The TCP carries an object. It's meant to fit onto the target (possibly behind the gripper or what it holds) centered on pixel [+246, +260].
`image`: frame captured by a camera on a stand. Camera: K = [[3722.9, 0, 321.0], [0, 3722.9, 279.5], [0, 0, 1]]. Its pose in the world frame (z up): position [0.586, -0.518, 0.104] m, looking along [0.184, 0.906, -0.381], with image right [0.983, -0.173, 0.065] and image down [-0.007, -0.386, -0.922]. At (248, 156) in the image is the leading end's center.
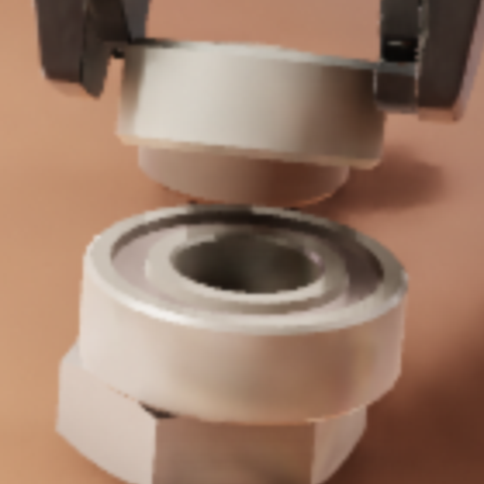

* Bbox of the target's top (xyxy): [84, 201, 409, 325]
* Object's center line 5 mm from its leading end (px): (255, 80)
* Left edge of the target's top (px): (83, 250)
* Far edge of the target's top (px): (250, 201)
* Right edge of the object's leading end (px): (380, 169)
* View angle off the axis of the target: 68 degrees
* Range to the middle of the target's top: 24.7 cm
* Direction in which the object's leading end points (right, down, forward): [-0.10, 0.99, 0.04]
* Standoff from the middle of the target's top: 7 mm
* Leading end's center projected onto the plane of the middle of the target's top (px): (242, 252)
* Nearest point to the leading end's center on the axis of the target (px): (252, 164)

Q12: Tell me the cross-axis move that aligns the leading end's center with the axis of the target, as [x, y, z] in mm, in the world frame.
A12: [0.1, -1.5, 0.0]

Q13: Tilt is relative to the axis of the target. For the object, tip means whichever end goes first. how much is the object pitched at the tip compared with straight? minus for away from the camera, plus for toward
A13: +20°

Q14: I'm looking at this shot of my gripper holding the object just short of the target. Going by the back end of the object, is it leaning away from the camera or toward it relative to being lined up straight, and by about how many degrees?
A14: Away from the camera, 20°

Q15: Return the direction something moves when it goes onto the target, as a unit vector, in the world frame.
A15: [0.00, 0.00, -1.00]

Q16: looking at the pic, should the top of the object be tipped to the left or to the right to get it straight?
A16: left

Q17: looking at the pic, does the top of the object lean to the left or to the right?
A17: right

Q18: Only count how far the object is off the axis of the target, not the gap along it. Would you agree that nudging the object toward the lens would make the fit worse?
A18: No

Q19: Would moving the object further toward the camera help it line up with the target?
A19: Yes
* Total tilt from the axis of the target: 20 degrees
